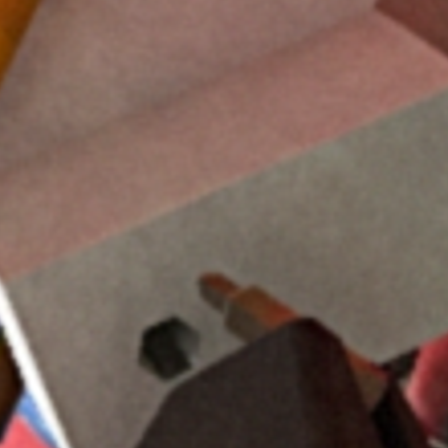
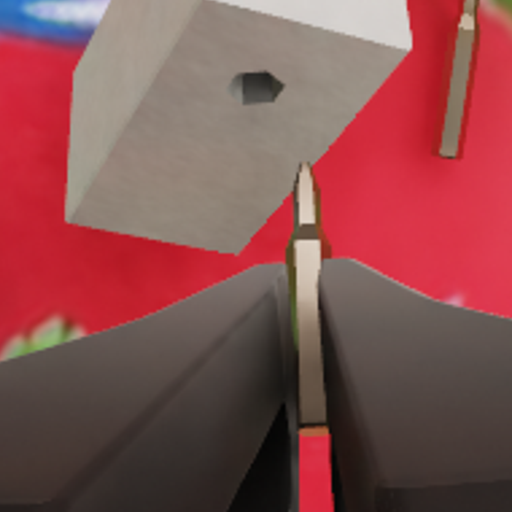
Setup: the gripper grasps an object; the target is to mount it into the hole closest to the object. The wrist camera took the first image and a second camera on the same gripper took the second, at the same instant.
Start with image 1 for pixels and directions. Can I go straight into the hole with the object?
Not yet. Swing the object's tail end 6° left and 4° down in the image, pivoting on its leading end. Shift the object 1.4 mm left and 7.7 mm down in the image. Then slide it straight in.

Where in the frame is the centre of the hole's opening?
(169, 349)

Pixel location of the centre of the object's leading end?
(202, 280)

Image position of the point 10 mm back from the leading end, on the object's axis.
(256, 318)

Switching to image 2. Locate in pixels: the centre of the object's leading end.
(305, 163)

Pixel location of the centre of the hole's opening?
(255, 88)

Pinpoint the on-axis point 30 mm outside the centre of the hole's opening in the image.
(268, 374)

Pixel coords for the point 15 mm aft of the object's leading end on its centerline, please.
(310, 307)

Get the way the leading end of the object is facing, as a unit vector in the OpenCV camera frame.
[0.00, -0.87, 0.49]

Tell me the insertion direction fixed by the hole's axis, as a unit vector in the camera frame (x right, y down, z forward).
[-0.01, -0.80, 0.60]

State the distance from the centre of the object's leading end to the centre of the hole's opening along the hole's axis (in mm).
4.7

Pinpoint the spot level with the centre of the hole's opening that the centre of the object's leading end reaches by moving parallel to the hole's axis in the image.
(302, 124)

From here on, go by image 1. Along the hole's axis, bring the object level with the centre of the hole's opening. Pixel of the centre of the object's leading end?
(185, 258)

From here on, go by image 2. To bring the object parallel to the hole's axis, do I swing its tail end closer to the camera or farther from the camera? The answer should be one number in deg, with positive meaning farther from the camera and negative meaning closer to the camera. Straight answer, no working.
-7
